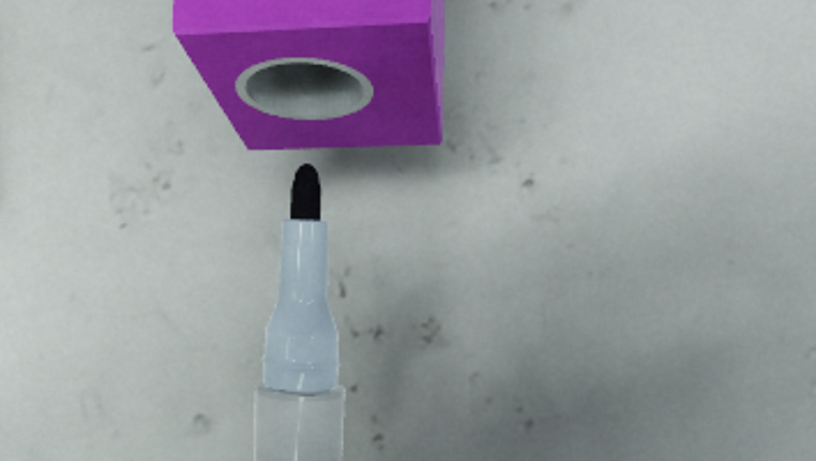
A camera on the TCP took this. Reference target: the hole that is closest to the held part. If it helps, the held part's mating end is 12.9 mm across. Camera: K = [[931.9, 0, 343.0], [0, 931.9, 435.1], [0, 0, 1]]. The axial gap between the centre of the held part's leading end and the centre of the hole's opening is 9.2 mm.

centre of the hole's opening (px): [304, 90]
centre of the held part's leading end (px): [307, 163]
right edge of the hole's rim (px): [363, 93]
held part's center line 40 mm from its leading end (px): [298, 445]
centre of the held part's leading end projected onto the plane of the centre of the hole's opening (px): [308, 98]
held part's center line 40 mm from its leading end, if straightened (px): [299, 454]
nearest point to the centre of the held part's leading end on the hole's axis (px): [302, 157]
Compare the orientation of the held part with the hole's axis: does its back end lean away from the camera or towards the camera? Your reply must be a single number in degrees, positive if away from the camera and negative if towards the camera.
18.4
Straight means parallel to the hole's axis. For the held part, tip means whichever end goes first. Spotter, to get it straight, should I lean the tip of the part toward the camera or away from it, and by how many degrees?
Away from the camera, 18.4°
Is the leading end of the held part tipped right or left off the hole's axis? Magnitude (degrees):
right, 0.2 degrees
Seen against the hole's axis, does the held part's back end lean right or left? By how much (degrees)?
left, 0.2 degrees
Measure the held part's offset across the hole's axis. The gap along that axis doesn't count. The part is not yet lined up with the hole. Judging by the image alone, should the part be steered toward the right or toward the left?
Toward the left
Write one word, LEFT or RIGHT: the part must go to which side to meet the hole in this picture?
LEFT
